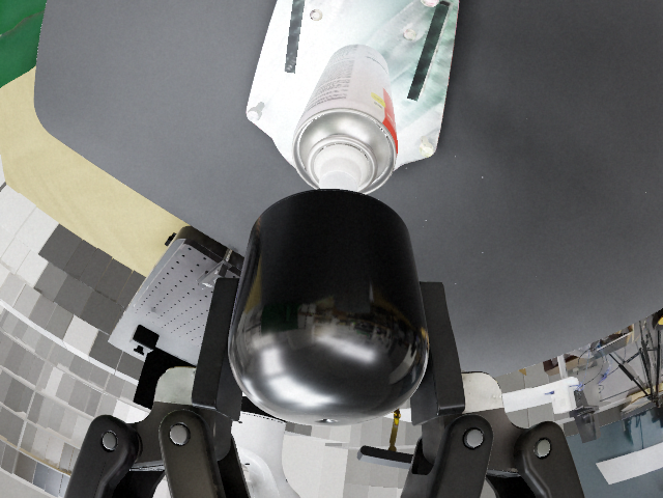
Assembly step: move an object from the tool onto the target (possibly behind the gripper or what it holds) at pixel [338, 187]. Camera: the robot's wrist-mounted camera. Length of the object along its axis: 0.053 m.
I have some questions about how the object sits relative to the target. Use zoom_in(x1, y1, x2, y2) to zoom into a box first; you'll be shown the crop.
zoom_in(200, 70, 570, 440)
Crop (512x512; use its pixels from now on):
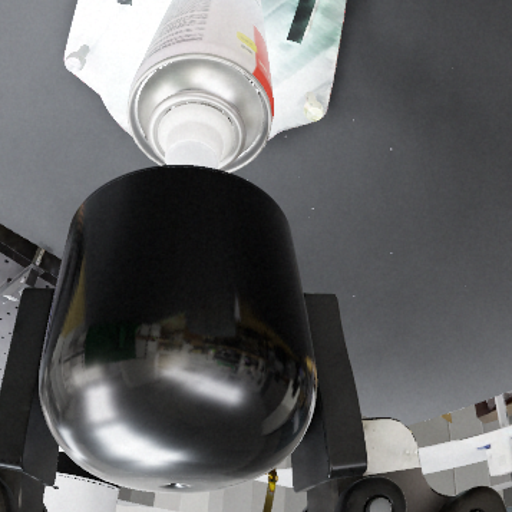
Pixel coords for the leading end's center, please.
(179,254)
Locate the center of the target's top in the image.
(191,162)
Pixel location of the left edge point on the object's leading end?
(68,245)
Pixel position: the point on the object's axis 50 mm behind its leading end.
(176,471)
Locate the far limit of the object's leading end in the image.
(170,315)
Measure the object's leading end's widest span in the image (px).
223 px
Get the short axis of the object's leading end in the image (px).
151 px
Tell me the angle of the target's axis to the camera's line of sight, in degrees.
39 degrees
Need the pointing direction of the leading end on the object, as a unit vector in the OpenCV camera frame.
[0.01, -0.74, 0.67]
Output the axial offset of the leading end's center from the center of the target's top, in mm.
37.7 mm
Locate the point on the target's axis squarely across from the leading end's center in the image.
(176,260)
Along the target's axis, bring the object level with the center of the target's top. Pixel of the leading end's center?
(194,156)
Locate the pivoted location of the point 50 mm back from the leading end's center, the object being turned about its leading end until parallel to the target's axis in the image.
(146,470)
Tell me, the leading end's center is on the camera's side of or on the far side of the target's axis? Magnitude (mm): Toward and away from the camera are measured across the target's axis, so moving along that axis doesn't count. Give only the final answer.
camera's side, 2.6 mm
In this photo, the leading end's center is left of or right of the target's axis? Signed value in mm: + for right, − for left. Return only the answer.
0.6
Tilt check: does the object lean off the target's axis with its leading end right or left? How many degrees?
left, 6 degrees
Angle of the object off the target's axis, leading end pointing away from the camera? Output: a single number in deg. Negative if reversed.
2
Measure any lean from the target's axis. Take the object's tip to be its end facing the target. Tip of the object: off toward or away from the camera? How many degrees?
Away, 2°
